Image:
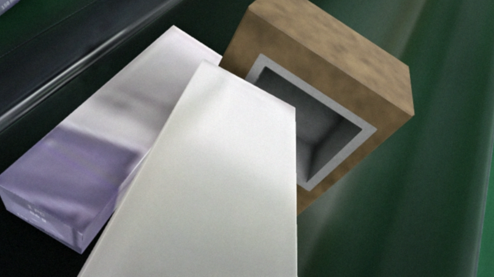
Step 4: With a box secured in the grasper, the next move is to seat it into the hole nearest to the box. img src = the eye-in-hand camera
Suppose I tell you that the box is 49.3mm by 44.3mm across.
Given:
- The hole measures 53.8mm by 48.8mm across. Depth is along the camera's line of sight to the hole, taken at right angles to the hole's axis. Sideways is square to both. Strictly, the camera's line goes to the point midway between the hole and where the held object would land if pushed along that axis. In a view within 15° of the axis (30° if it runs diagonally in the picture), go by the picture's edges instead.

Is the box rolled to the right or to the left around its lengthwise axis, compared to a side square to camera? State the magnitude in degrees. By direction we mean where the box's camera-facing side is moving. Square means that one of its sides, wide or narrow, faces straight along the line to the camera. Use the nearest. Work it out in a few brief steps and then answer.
Across its leading end, its midline runs from (184, 93) to (272, 138)
Square to the camera, that would run from (181, 102) to (276, 130)
So it's rolled about 13° to the right
=> Right, 13°
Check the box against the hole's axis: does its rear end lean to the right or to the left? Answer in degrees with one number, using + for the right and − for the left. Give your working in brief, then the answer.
Leading end at (229, 116)
50 mm back along its center line: (206, 193)
If it were straight, that would be at (178, 190)
The difference has a component of 27.0 px to the right
At about 2.7 px/mm, that's 27.0 / 2.7 = 10.0 mm
Its rear end leans asin(10.0 / 50) = 12° that way, so its leading end points to the left
=> 12
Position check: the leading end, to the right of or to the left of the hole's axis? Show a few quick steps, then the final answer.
Leading end at (229, 116), hole at (287, 129)
Gap along the axis ≈ 8.2 mm
Pushed straight in, it lands at (235, 108)
Its miss has a component of 56.0 px to the left
Scale that way ≈ 1.96 px/mm
Offset = 56.0 / 1.96 = 28.6 mm
=> Left
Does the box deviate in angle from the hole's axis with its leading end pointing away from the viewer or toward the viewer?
Away
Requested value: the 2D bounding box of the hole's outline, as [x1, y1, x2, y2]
[224, 65, 362, 183]
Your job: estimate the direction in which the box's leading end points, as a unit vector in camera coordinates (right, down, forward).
[0.10, -0.52, 0.85]
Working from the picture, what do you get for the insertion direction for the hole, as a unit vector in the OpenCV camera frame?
[0.32, -0.52, 0.80]
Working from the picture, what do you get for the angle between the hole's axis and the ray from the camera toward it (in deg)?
39°
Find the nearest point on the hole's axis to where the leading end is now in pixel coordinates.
(283, 139)
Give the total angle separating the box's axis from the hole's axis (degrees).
13°
